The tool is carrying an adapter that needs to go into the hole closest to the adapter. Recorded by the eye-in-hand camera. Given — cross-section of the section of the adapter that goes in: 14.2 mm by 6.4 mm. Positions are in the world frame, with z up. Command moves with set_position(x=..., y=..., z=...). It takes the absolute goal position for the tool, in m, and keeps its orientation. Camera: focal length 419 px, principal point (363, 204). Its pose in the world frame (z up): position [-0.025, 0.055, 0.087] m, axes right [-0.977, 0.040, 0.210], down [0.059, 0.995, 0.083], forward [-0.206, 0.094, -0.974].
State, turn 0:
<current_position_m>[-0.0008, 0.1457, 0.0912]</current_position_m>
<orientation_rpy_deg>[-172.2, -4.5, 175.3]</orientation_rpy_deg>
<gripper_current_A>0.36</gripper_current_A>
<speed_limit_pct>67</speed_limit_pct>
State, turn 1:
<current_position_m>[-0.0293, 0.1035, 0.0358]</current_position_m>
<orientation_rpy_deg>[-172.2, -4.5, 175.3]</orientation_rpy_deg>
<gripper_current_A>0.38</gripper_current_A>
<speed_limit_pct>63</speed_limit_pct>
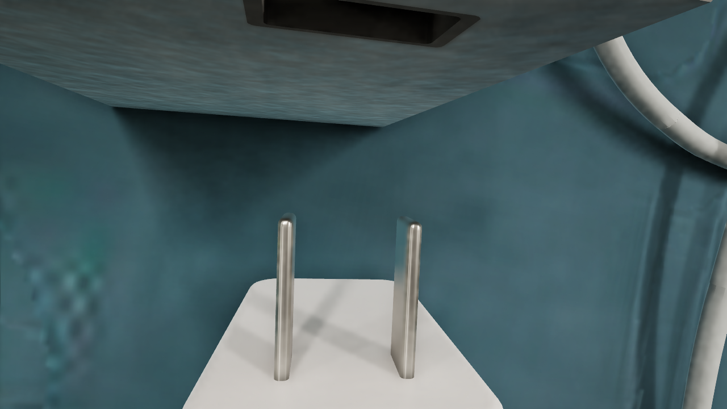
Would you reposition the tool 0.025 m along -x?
set_position(x=-0.0543, y=0.1035, z=0.0358)

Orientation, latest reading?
[-172.2, -4.5, 175.3]

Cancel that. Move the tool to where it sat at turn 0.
set_position(x=-0.0008, y=0.1457, z=0.0912)
